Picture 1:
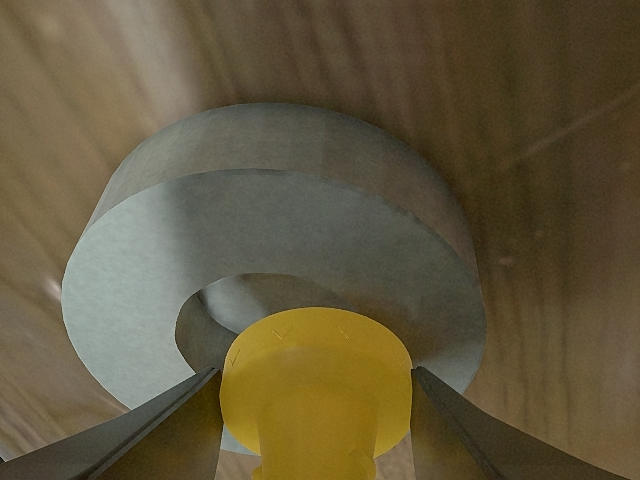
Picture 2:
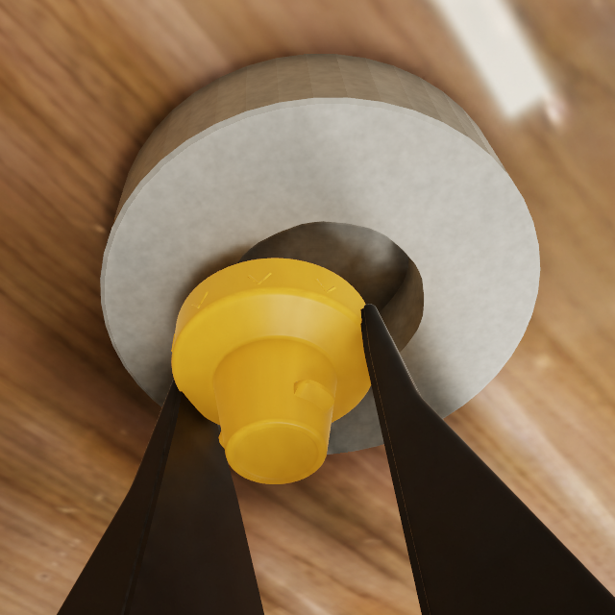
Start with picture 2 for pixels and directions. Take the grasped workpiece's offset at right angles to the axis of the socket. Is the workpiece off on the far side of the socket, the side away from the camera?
Yes
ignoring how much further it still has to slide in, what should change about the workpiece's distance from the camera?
make it closer
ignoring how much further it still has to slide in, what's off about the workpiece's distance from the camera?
it's too far
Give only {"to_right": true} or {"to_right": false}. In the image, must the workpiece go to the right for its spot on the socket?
{"to_right": true}
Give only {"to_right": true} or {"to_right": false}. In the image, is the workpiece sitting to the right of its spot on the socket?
{"to_right": false}
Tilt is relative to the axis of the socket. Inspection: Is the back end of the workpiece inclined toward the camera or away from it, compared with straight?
The back end is inclined 3° away from the camera.
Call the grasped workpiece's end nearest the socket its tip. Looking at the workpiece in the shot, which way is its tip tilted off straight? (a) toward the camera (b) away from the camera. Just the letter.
a
